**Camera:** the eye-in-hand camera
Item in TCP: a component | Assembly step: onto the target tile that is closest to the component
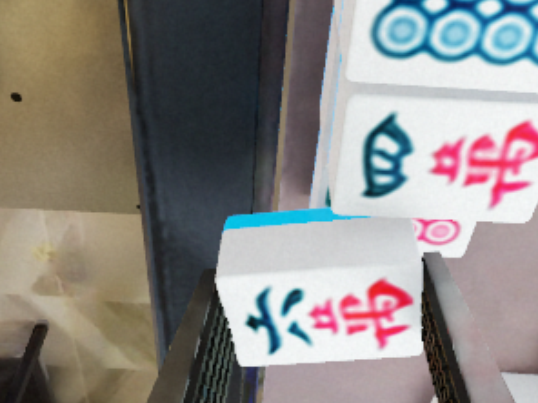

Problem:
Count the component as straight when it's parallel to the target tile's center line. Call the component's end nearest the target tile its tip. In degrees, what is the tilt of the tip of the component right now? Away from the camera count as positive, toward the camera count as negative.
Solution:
+4°

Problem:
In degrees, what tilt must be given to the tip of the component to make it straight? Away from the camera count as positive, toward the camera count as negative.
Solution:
-4°

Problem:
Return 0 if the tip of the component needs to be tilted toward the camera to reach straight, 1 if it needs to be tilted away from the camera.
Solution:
0

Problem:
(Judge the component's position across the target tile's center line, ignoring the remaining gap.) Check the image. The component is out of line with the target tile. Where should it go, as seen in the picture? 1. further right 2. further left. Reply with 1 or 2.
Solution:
1

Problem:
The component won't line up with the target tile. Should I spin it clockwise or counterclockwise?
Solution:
Spin it 12° clockwise.

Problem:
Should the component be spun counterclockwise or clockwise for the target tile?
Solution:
Clockwise

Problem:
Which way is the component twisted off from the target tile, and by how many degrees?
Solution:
Counterclockwise, 12°
